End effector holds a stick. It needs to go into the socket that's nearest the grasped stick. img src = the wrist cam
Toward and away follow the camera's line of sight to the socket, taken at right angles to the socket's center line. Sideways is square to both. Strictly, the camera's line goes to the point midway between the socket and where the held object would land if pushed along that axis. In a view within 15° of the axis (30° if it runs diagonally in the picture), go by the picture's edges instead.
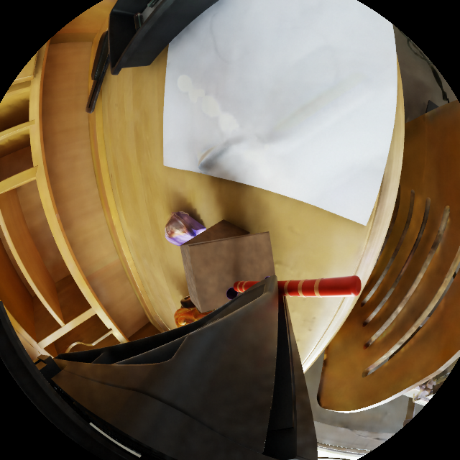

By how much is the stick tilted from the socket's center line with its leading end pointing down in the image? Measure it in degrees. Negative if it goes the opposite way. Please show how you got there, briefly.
Leading end at [237, 286]
50 mm back along its center line: [288, 288]
If it were straight, that would be at [286, 305]
The difference has a component of 16.2 px up in the image
At about 2.18 px/mm, that's 16.2 / 2.18 = 7.4 mm
Its tail end leans asin(7.4 / 50) = 9° that way, so its leading end points down in the image
Answer: 9
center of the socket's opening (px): [232, 293]
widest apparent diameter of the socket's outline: 12 px
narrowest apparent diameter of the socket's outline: 11 px
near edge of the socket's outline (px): [227, 291]
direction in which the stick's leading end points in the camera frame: [-0.43, 0.24, 0.87]
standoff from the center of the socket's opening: 2.4 mm
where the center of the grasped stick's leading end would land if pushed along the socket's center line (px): [235, 285]
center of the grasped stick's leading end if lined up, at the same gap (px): [233, 294]
